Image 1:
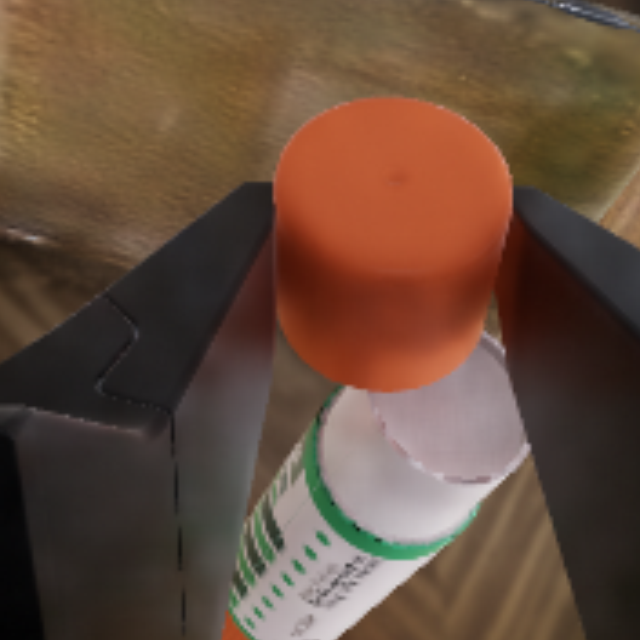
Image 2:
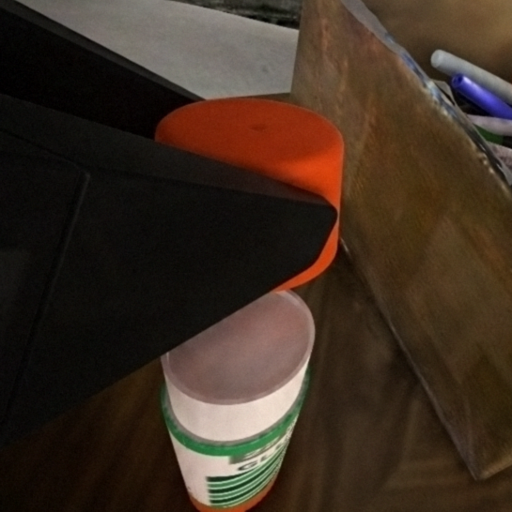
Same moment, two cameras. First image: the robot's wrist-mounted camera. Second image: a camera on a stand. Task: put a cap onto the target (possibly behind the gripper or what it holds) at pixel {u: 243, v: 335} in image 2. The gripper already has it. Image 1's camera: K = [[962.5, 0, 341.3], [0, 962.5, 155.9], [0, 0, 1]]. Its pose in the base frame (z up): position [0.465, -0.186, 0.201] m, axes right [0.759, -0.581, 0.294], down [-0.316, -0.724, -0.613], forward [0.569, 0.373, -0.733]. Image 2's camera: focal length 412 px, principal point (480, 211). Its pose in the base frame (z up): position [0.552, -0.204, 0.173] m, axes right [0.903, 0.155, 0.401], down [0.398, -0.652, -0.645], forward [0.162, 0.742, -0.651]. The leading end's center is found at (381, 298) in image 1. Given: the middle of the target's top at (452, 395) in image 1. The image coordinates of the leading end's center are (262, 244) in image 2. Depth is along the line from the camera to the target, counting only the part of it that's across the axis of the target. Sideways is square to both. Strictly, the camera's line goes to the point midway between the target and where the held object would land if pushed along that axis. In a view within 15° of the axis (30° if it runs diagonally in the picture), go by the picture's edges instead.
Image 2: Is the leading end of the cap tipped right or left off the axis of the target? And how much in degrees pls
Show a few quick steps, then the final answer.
Leading end at (262, 244)
20 mm back along its center line: (258, 146)
If it were straight, that would be at (269, 166)
The difference has a component of 13.2 px left
At about 7.35 px/mm, that's 13.2 / 7.35 = 1.8 mm
Its top leans asin(1.8 / 20) = 5° that way, so its leading end points right
So: 5 degrees right
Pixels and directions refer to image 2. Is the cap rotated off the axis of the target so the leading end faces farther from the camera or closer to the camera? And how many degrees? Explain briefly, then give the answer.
Leading end at (262, 244)
20 mm back along its center line: (258, 146)
If it were straight, that would be at (269, 166)
The difference has a component of 22.2 px farther from the camera
At about 4.41 px/mm, that's 22.2 / 4.41 = 5.0 mm
Its top leans asin(5.0 / 20) = 14° that way, so its leading end points closer to the camera
So: 14 degrees closer
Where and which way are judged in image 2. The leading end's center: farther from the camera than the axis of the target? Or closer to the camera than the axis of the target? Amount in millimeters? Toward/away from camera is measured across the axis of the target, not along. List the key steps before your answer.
Image 2: leading end at (262, 244), target at (243, 335)
Image 1: leading end at (381, 298), target at (452, 395)
Let g be the gap along the axis, d the offset away from image 2's camera, and s the offset to the right in image 2
s ≈ 1.8 mm
In image 2 it looks 15.8 mm out along the axis: 0.43 g + 0.9 d - 0.02 s = 15.8
In image 1 it looks 2.8 mm out along the axis: 0.57 g - 0.2 d + 0.8 s = 2.8
Solving: g = 7.3 mm, d = 14.1 mm
So: 14.1 mm farther
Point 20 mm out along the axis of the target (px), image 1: (520, 317)
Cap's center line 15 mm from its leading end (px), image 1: (389, 223)
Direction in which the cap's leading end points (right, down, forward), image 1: [-0.03, 0.67, 0.75]
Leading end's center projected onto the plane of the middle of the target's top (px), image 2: (260, 266)
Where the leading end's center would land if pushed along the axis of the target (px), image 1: (362, 326)
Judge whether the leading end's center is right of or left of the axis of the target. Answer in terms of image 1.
Left
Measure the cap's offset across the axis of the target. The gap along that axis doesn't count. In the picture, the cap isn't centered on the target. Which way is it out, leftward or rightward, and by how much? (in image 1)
Leftward, 14.2 mm
